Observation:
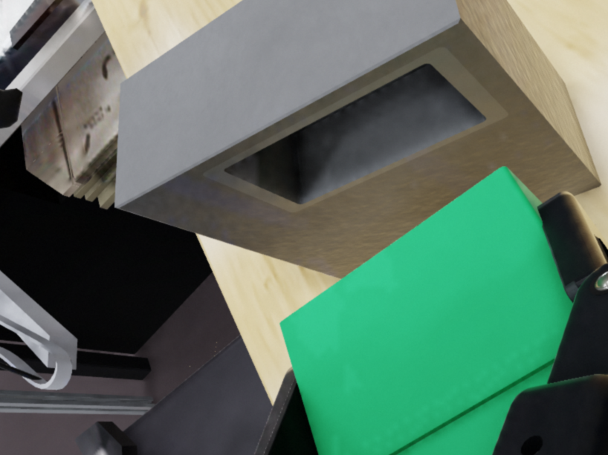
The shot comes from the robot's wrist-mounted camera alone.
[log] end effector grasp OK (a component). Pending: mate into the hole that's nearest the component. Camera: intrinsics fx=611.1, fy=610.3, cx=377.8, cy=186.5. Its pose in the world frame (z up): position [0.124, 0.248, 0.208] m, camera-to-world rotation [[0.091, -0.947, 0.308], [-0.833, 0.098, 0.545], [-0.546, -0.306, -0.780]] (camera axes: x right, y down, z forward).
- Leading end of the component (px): (417, 266)
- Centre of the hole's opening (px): (353, 145)
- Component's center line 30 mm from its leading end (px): (473, 384)
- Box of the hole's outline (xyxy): [221, 61, 488, 205]
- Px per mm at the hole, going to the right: 3.7
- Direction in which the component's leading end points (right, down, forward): [-0.35, -0.74, 0.57]
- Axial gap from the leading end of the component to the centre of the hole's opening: 37.4 mm
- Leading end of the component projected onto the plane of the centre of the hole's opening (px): (392, 133)
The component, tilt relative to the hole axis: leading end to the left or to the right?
Left
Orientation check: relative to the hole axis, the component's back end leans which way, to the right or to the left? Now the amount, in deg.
Right, 13°
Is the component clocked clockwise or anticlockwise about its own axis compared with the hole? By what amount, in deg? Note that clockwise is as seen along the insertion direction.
Clockwise, 2°
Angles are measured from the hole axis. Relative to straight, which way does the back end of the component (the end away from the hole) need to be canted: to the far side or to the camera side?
Far side
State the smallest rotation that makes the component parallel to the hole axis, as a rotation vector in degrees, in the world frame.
[0, -1, -15]
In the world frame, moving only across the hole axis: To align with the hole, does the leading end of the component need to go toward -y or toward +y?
+y
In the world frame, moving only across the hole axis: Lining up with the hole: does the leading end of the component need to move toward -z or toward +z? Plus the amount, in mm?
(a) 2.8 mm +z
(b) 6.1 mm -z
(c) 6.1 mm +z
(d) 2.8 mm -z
a
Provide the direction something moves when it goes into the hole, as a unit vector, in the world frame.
[0.96, 0.29, 0.00]
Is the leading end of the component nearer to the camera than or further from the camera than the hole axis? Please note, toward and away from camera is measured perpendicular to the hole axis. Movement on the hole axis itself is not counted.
Nearer
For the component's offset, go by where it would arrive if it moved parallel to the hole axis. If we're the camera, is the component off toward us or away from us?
toward us
